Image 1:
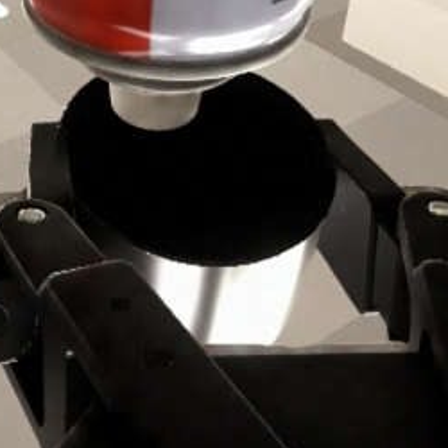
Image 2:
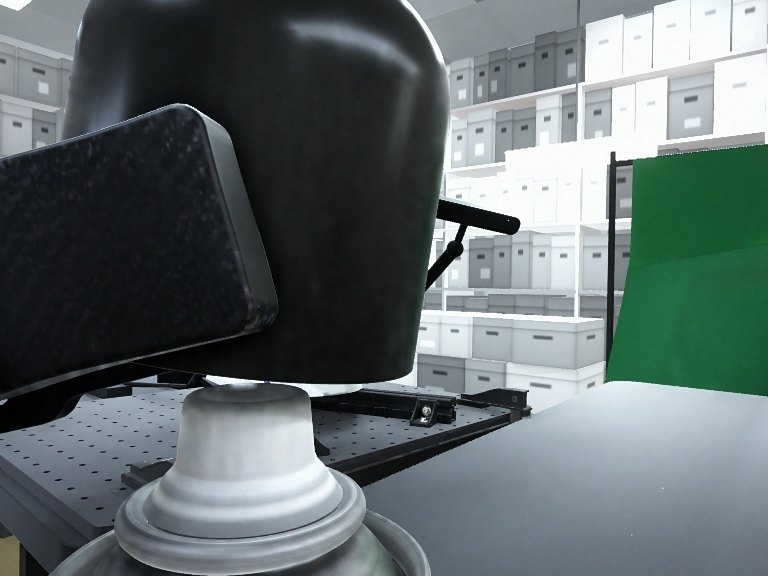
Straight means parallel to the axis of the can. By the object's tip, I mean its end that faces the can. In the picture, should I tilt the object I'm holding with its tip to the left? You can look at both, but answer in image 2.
No
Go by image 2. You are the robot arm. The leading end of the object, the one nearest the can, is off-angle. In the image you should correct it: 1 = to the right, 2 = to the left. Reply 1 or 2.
1
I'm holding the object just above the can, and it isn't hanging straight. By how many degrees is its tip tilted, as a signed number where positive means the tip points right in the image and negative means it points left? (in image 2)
-8°
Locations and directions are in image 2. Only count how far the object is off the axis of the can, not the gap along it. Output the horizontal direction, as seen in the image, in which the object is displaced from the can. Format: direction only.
left
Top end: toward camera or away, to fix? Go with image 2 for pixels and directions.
away
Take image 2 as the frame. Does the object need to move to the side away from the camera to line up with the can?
No
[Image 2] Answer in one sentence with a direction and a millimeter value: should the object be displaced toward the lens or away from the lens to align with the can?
It should be displaced 8.1 mm toward the lens.
